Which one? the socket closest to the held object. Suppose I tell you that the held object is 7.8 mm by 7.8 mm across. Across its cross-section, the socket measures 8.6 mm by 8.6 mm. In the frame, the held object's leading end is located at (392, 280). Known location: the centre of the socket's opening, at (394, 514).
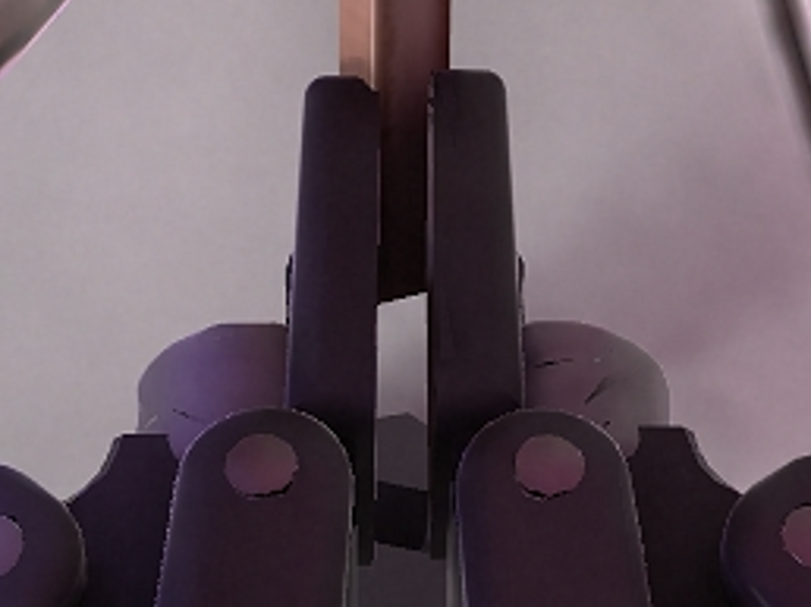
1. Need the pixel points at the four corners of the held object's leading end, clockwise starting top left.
(337, 271), (410, 253), (448, 290), (373, 309)
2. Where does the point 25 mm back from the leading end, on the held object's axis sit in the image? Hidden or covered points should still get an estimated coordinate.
(394, 34)
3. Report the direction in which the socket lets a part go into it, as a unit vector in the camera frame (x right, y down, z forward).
[-0.22, 0.84, 0.50]
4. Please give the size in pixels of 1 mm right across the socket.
9.6
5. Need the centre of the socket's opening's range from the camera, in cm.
20.1 cm
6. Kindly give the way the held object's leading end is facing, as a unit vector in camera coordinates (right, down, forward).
[-0.02, 0.93, 0.36]
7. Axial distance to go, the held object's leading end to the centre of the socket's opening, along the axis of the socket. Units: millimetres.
33 mm
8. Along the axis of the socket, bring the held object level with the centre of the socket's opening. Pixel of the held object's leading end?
(329, 524)
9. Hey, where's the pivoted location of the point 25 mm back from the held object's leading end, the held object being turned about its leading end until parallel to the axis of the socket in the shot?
(449, 61)
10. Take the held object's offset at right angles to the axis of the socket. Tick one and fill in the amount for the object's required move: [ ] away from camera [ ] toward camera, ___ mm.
Away from camera, 4 mm
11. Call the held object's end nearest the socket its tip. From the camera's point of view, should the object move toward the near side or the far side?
Toward the far side.
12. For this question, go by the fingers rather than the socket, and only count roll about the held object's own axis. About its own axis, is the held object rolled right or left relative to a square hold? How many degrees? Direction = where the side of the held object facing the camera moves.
right, 26°
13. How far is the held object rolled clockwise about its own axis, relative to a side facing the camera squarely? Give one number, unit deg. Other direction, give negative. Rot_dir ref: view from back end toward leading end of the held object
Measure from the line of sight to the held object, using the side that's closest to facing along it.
-27
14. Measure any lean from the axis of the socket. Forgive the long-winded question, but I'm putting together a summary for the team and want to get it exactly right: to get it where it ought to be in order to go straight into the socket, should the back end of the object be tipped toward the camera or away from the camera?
Toward
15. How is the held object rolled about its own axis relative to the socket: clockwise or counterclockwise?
counterclockwise
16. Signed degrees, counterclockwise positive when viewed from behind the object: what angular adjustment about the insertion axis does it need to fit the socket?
-31
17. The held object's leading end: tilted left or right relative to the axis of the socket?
right
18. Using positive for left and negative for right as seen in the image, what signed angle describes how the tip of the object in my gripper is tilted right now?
-13°
